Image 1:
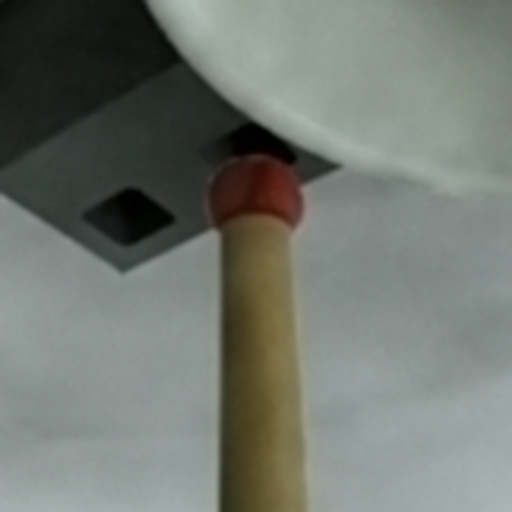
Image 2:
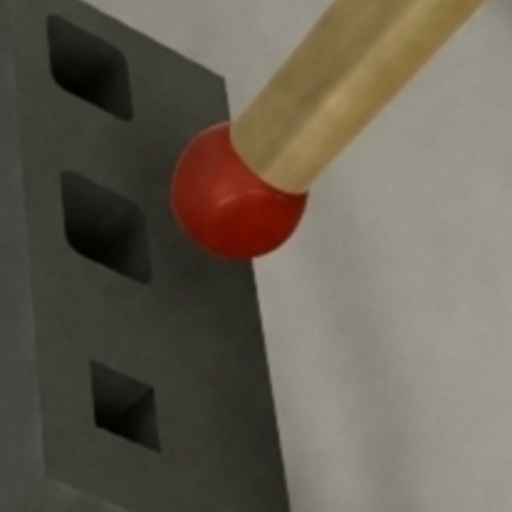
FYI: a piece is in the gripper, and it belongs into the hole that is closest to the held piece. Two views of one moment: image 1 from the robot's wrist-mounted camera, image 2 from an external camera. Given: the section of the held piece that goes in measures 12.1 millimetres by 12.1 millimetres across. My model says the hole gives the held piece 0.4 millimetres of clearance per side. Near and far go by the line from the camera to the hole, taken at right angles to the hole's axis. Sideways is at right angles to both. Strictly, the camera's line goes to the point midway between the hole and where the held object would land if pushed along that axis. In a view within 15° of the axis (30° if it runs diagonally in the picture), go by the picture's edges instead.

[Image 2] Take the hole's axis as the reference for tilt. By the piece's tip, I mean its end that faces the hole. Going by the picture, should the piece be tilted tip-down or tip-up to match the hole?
tip-up

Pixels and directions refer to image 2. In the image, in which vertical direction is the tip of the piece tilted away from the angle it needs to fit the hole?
Down

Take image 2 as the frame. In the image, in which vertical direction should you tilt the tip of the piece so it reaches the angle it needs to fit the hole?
Up

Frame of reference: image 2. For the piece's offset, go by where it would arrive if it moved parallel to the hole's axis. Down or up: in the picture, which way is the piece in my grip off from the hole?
down

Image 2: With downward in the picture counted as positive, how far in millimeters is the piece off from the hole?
+8 mm

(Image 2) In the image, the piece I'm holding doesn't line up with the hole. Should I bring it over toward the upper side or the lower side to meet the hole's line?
upper
